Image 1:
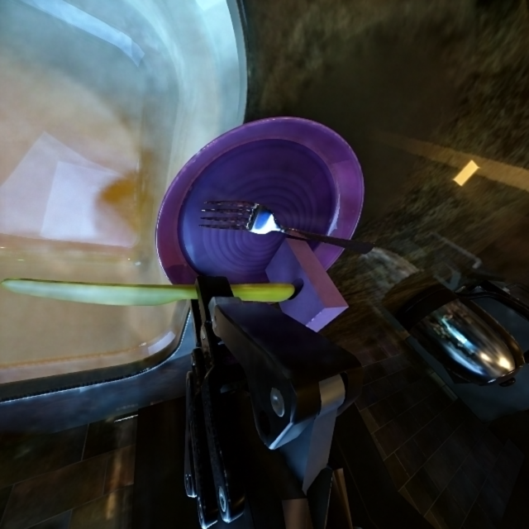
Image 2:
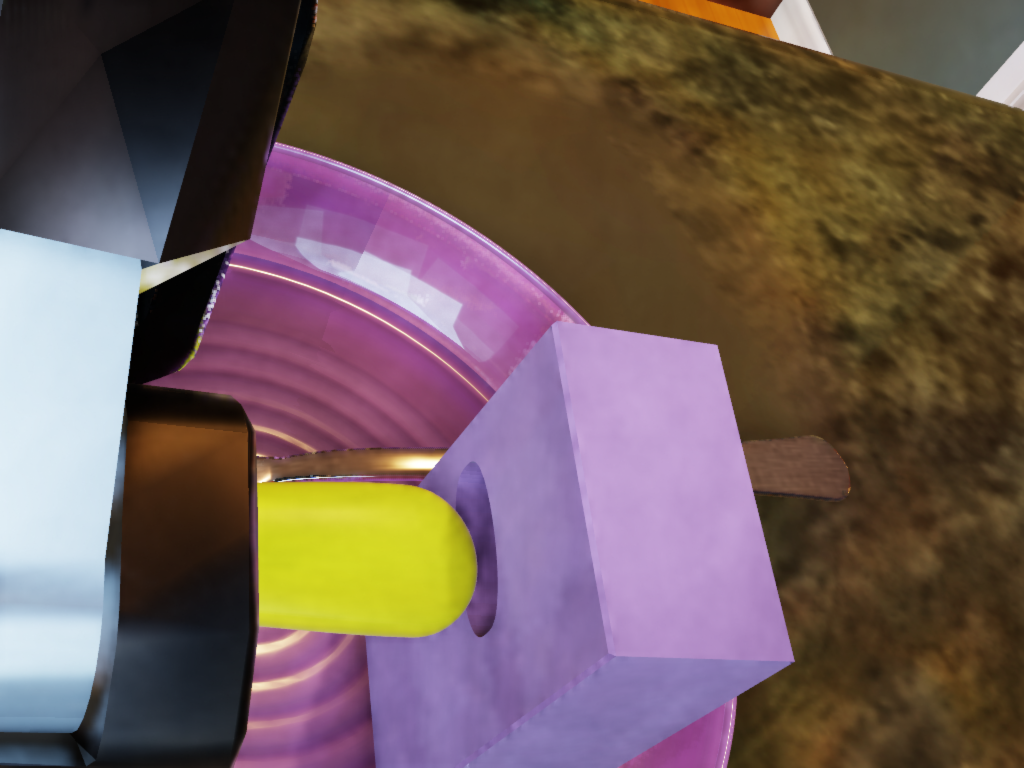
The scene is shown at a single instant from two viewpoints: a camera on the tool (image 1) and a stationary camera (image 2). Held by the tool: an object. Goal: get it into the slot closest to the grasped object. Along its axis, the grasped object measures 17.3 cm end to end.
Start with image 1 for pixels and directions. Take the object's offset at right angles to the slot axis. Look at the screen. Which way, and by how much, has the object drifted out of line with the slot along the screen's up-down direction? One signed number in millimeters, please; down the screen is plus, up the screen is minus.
+3.4 mm
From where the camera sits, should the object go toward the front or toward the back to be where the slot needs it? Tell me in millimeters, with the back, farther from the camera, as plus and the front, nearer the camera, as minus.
-1.6 mm
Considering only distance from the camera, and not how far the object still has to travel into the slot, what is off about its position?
It is too far from the camera
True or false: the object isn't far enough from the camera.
False
